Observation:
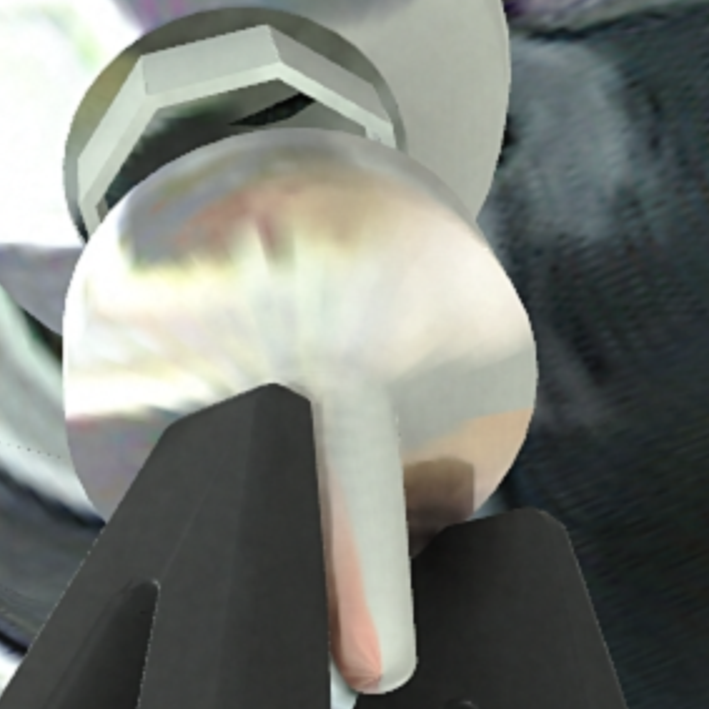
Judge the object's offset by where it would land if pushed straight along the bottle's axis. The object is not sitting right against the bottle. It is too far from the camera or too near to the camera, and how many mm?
Too far from the camera, by 2.8 mm.
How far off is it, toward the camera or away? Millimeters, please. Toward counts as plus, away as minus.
-2.8 mm
